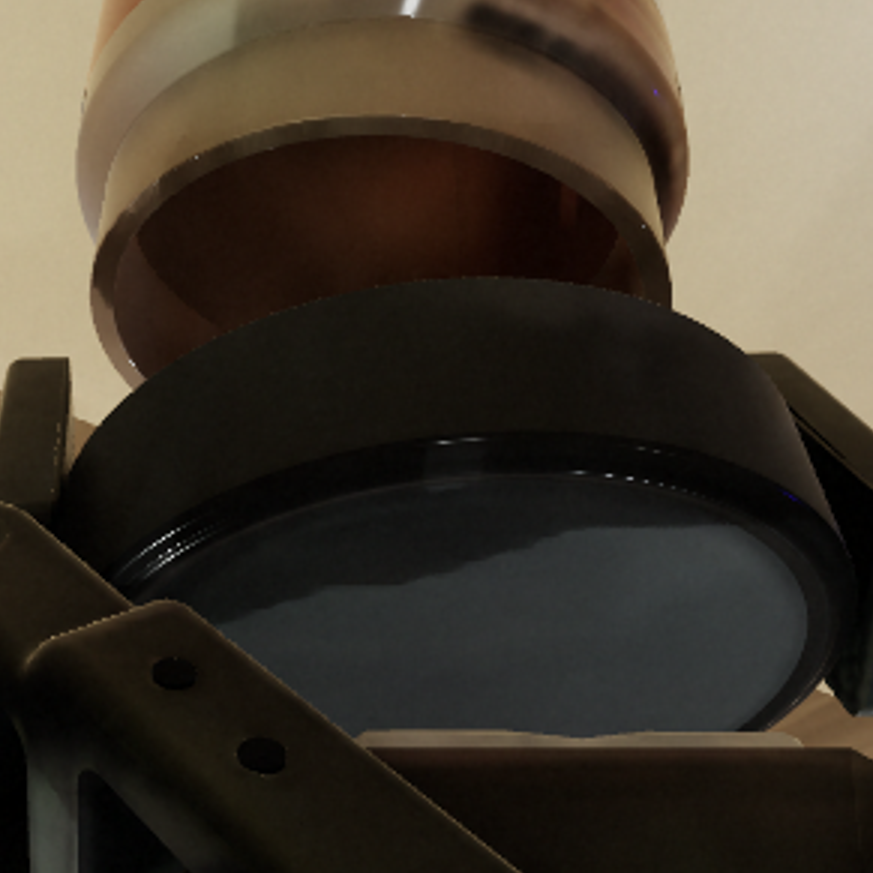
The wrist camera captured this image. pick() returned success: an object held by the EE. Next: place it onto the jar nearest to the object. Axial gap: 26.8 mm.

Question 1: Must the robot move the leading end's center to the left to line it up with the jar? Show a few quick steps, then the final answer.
Leading end at [416, 523], jar at [369, 324]
Gap along the axis ≈ 26.8 mm
Pushed straight on, it lands at [411, 321]
Its miss has a component of 41.7 px to the right
Scale that way ≈ 8.8 px/mm
Offset = 41.7 / 8.8 = 4.7 mm
=> yes
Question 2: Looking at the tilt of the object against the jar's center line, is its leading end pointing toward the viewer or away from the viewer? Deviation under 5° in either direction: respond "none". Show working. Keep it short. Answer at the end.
Leading end at [416, 523]
10 mm back along its center line: [432, 608]
If it were straight, that would be at [418, 610]
The difference has a component of 1.8 px toward the viewer
At about 4.93 px/mm, that's 1.8 / 4.93 = 0.4 mm
Its back end leans asin(0.4 / 10) = 2° that way, so its leading end points away from the viewer
=> none
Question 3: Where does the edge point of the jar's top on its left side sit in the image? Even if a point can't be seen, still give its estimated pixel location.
[90, 324]
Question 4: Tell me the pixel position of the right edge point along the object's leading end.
[789, 490]
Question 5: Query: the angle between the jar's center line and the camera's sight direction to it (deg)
51°
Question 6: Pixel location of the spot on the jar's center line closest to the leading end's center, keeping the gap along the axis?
[369, 523]
